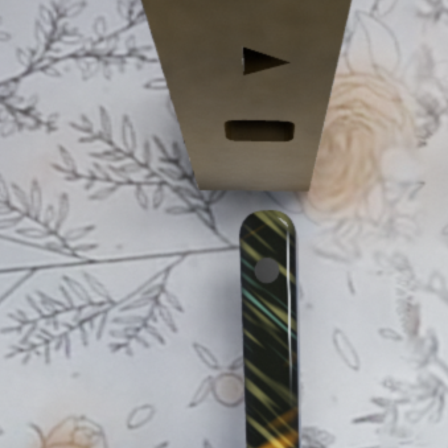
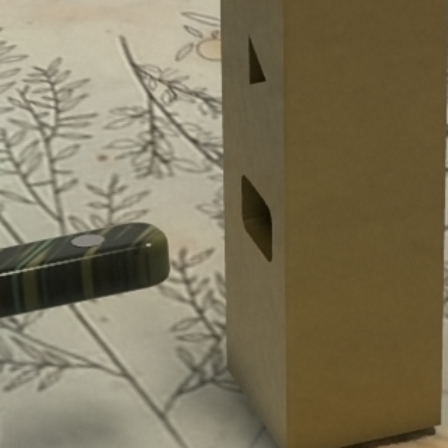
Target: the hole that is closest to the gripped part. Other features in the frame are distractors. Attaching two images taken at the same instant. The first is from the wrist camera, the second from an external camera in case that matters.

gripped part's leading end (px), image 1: (268, 213)
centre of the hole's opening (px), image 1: (259, 131)
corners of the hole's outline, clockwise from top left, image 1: (223, 119), (295, 120), (293, 141), (226, 140)
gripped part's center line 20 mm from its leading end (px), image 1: (270, 306)
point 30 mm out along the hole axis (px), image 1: (261, 273)
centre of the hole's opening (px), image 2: (256, 218)
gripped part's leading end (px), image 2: (165, 249)
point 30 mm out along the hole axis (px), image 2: (85, 251)
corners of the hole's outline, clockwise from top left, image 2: (241, 169), (271, 210), (272, 267), (242, 225)
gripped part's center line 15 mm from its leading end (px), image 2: (78, 267)
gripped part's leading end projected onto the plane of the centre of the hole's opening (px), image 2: (260, 231)
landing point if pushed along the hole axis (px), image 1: (267, 134)
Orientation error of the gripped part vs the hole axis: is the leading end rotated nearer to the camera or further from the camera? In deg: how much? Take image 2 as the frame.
1° further
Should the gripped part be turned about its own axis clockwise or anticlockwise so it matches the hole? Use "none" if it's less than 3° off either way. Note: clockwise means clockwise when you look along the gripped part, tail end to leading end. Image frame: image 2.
clockwise
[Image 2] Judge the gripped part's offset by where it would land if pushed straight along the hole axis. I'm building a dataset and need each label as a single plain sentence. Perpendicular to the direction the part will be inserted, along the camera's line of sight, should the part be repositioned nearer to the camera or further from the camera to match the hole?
It should be repositioned further from the camera.
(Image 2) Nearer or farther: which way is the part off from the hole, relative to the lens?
Nearer
